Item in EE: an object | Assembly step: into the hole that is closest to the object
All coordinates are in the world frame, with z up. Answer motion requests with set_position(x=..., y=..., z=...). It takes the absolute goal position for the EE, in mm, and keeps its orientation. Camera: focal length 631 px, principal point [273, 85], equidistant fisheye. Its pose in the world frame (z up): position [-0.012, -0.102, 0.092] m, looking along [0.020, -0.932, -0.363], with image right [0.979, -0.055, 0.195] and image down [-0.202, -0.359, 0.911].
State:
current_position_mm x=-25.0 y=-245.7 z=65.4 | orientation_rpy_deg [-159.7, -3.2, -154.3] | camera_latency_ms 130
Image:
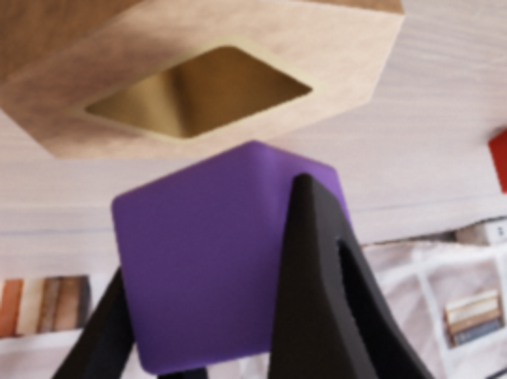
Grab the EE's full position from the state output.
x=-25.0 y=-245.7 z=65.4
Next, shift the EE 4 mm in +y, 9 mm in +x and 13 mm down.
set_position(x=-16.0, y=-241.7, z=52.4)
